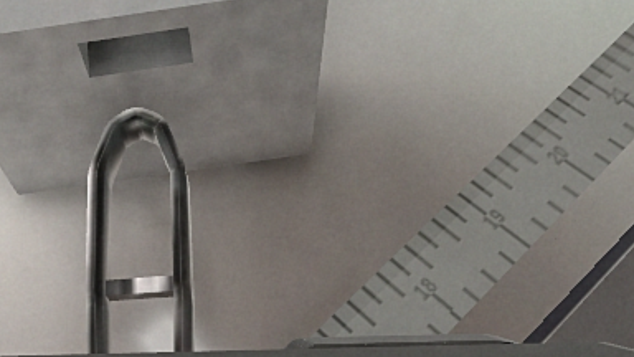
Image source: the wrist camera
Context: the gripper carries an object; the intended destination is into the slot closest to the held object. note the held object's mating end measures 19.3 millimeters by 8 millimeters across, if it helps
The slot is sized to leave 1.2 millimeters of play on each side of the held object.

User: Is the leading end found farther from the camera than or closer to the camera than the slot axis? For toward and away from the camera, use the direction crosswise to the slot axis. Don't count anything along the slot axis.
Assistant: farther
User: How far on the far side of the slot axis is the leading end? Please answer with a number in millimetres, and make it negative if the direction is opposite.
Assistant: 12
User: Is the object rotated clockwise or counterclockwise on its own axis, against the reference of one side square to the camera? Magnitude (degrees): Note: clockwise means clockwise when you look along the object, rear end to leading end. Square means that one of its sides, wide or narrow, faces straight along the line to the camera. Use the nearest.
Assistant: 10 degrees counterclockwise
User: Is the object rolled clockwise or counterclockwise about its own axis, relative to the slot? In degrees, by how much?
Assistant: 0 degrees
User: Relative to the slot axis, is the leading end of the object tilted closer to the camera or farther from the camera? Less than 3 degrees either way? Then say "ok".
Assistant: closer
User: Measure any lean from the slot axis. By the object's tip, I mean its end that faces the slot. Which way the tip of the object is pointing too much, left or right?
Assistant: It points too much to the right.
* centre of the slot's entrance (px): (137, 53)
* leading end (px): (139, 117)
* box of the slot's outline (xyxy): [77, 26, 193, 77]
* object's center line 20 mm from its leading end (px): (138, 204)
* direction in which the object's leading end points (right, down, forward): [-0.02, -0.93, 0.38]
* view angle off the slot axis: 49 degrees
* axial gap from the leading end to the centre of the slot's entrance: 7 mm
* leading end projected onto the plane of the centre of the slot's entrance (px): (137, 91)
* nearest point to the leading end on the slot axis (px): (139, 79)
